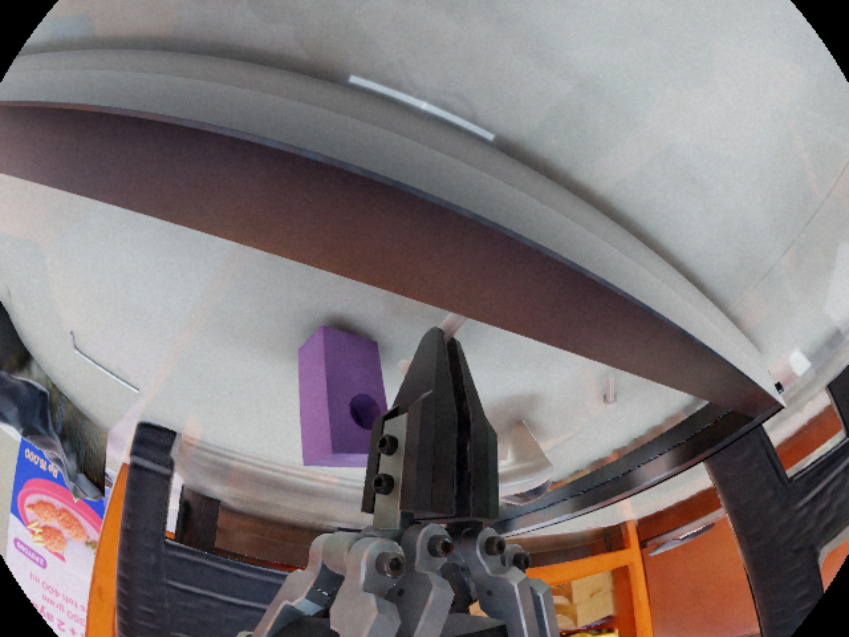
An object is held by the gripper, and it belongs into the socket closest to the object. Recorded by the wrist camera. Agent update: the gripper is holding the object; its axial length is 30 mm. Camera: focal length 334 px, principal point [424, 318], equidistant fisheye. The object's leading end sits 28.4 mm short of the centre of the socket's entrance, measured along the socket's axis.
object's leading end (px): [408, 373]
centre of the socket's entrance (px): [365, 411]
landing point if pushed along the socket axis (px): [362, 402]
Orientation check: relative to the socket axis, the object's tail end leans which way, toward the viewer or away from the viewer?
away
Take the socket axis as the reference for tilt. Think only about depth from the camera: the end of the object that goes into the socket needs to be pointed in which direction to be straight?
Away from the camera
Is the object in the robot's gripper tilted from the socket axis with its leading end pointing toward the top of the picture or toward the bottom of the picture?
down
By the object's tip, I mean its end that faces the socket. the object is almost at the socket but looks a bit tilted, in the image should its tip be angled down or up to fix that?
its tip should be angled up.
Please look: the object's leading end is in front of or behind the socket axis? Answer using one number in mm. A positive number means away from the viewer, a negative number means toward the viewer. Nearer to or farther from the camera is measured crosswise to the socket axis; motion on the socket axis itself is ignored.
1.0
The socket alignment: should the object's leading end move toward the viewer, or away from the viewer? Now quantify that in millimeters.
1.0 mm toward
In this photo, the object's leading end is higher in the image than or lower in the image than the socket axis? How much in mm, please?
4.0 mm higher
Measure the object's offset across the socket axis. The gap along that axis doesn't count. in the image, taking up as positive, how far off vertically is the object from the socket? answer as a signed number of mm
+4.0 mm
